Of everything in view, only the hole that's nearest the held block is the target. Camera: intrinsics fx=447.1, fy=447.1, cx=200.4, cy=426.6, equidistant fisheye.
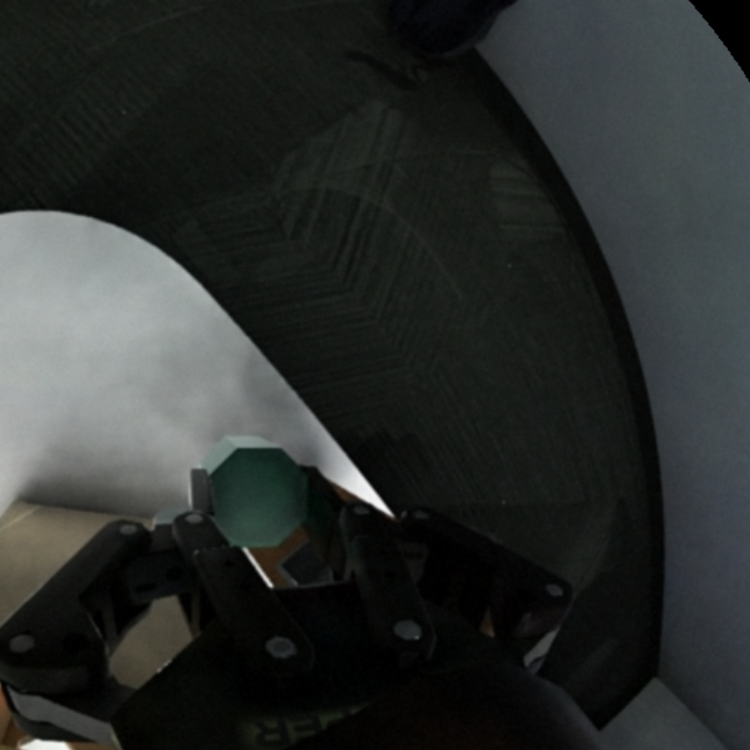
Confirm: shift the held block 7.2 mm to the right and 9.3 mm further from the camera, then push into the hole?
No. That move goes the wrong way. Swing the held block's back end 6° to the right and 7° nearer to the camera, pivoting on its leading end. Turn it 3° anticlockwise, as seen from its back end. Shift the held block 7.2 mm to the right and 9.3 mm nearer to the camera. Then slide it straight in.
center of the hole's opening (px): (332, 555)
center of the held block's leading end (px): (280, 517)
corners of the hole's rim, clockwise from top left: (280, 565), (344, 510), (392, 542), (316, 609)
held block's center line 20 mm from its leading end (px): (248, 484)
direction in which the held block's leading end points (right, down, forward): [0.69, 0.71, 0.11]
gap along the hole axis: 25.0 mm
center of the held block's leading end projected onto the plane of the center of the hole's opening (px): (311, 556)
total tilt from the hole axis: 9°
